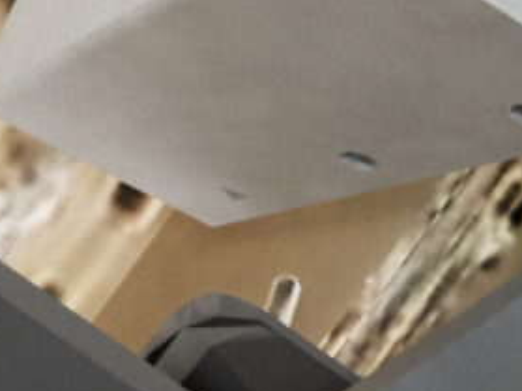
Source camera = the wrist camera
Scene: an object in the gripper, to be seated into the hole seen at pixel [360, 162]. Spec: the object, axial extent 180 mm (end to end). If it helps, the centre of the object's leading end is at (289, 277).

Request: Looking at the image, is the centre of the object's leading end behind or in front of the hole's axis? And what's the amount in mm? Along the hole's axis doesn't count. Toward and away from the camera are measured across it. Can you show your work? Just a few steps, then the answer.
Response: Leading end at (289, 277), hole at (360, 162)
Gap along the axis ≈ 11.5 mm
Pushed straight in, it lands at (317, 196)
Its miss has a component of 45.8 px away from the viewer
Scale that way ≈ 2.68 px/mm
Offset = 45.8 / 2.68 = 17.1 mm
So: behind, 17.1 mm

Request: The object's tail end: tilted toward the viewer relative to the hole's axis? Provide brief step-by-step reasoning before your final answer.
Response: Leading end at (289, 277)
10 mm back along its center line: (266, 349)
If it were straight, that would be at (263, 351)
The difference has a component of 1.7 px toward the viewer
At about 1.73 px/mm, that's 1.7 / 1.73 = 1.0 mm
Its tail end leans asin(1.0 / 10) = 6° that way, so its leading end points away from the viewer
So: yes

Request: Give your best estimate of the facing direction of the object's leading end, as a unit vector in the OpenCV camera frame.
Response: [0.29, -0.85, 0.44]

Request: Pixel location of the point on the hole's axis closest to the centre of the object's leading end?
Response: (330, 250)
